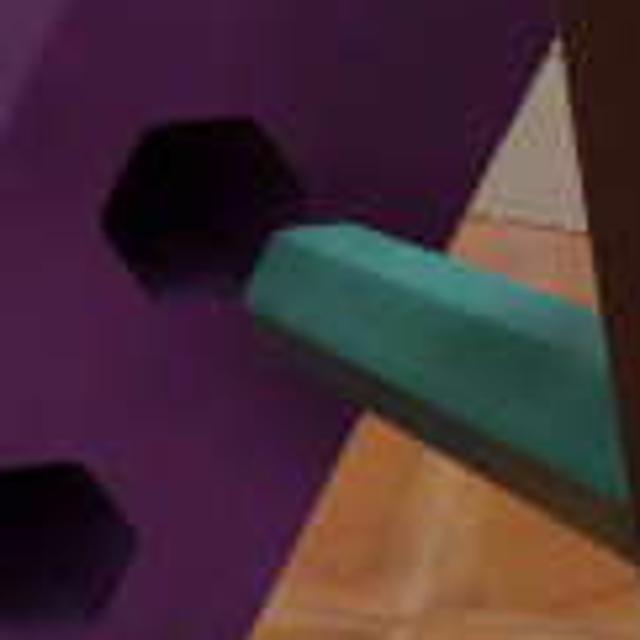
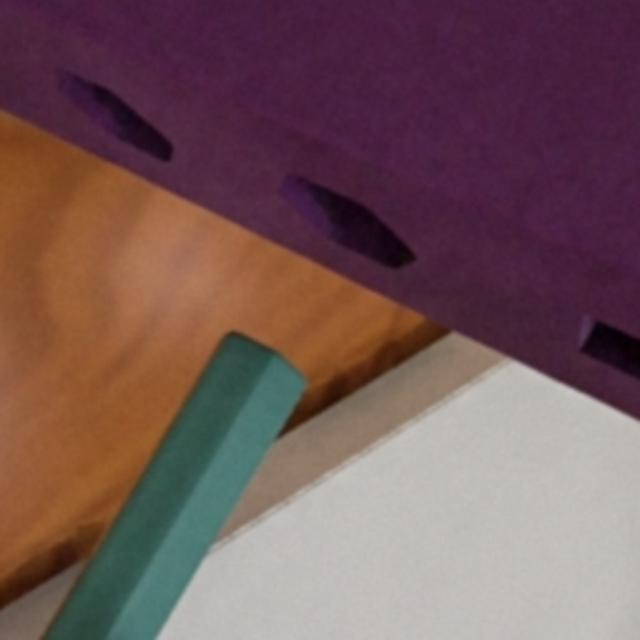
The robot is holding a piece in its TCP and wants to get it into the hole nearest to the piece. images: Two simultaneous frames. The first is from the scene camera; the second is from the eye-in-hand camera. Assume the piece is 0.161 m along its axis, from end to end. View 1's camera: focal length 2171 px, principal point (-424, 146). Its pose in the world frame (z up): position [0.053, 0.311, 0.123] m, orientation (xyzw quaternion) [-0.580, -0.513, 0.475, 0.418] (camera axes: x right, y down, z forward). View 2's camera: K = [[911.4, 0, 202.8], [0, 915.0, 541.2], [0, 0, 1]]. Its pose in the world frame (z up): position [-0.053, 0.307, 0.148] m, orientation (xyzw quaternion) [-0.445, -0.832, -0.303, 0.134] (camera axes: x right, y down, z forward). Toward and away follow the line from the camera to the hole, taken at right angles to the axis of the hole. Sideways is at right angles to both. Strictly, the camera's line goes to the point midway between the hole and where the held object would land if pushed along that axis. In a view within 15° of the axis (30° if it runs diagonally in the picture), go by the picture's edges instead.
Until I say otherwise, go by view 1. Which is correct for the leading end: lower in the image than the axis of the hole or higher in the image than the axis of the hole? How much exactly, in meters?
0.0010 m lower

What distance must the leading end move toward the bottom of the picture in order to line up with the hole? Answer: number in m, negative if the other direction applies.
-0.0010

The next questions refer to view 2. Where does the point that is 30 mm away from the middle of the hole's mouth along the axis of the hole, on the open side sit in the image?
(153, 550)

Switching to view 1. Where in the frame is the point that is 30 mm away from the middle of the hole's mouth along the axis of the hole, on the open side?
(447, 344)

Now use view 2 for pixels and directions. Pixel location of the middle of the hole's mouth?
(345, 224)

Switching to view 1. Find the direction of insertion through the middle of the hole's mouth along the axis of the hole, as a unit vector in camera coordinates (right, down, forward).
[-0.11, -0.19, 0.98]

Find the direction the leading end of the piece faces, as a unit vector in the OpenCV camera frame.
[-0.01, -0.10, 1.00]

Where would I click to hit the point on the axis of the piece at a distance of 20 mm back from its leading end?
(463, 361)

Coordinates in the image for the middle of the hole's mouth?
(205, 211)

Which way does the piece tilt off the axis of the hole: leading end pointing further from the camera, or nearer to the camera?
Further

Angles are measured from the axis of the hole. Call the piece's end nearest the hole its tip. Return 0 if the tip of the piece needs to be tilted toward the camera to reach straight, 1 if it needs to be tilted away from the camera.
0

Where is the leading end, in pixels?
(315, 293)

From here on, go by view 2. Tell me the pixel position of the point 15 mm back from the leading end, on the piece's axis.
(172, 512)

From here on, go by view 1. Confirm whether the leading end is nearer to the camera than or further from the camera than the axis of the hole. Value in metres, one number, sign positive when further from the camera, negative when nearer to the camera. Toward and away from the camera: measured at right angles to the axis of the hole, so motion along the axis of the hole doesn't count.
+0.0028

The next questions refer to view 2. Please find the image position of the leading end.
(265, 357)

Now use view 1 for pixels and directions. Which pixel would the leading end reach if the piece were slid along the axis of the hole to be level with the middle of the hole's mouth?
(232, 245)

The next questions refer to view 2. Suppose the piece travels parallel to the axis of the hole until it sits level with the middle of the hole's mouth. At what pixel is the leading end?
(339, 231)
